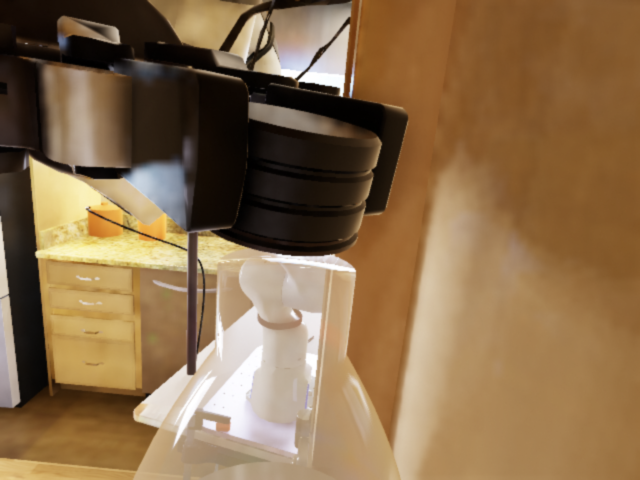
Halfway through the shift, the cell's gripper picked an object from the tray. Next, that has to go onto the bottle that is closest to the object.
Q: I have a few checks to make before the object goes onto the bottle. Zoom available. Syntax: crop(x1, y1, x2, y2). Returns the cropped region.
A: crop(110, 40, 420, 350)
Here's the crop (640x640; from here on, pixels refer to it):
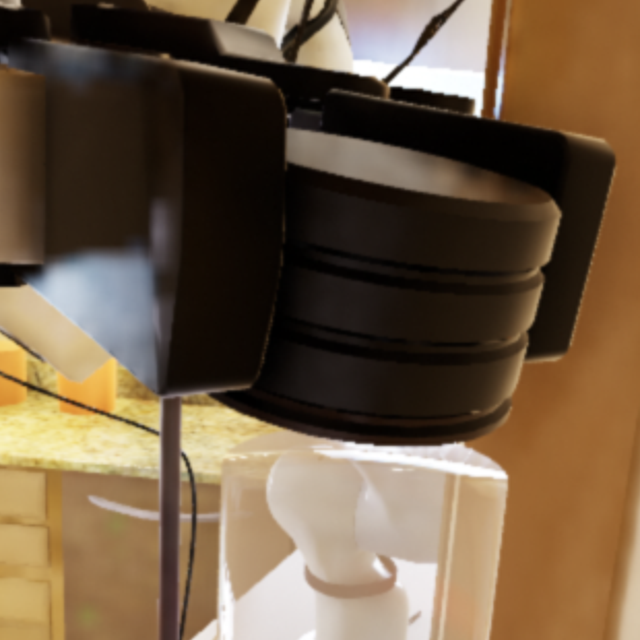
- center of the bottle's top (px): (367, 466)
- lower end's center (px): (349, 373)
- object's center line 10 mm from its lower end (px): (367, 266)
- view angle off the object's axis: 69°
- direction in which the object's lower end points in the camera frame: [-0.20, 0.90, 0.38]
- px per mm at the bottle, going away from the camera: 3.6
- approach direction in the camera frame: [-0.09, 0.96, 0.25]
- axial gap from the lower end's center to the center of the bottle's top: 7 mm
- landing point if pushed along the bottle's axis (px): (343, 452)
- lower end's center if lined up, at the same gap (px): (373, 384)

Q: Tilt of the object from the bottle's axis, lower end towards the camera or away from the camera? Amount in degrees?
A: 9° away

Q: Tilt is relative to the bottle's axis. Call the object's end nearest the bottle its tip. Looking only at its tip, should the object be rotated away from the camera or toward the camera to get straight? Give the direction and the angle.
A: Toward the camera, 9°

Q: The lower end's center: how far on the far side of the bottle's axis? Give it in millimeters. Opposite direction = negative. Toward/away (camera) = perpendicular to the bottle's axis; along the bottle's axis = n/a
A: +4

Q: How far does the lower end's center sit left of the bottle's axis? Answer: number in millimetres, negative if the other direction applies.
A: +2

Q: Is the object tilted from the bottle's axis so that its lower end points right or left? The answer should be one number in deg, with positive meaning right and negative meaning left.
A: -6
